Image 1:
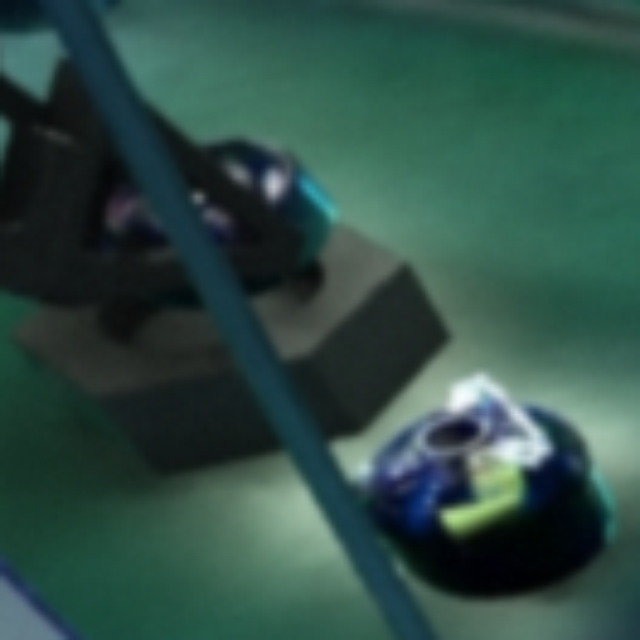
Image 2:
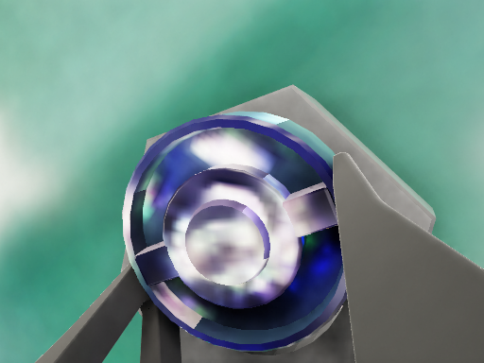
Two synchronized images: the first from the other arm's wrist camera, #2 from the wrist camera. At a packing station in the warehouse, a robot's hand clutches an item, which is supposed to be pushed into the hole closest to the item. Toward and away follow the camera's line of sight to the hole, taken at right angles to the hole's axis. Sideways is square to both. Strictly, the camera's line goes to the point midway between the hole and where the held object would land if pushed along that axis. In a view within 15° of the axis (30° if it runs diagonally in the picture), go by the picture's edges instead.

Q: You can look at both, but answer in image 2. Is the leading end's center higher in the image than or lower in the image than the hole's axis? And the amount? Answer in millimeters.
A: 11 mm higher
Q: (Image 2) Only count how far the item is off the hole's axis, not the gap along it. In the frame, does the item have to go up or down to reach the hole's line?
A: It has to go down in the frame.
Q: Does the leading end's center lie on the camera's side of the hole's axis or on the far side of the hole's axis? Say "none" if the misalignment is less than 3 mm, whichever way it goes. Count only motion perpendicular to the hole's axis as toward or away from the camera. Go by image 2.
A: Camera's side
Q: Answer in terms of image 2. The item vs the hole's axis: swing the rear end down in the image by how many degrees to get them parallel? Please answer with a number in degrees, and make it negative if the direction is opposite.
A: -11
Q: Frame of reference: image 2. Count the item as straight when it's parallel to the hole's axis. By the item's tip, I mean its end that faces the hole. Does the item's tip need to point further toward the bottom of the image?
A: Yes
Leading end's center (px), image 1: [239, 246]
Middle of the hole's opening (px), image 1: [213, 295]
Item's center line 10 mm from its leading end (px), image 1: [215, 222]
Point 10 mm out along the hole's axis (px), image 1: [195, 269]
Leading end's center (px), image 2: [249, 219]
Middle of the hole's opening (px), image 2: [250, 257]
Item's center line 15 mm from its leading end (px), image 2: [233, 235]
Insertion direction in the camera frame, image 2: [0.39, -0.03, 0.92]
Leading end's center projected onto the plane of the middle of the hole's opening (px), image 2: [267, 213]
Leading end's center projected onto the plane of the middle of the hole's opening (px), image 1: [268, 288]
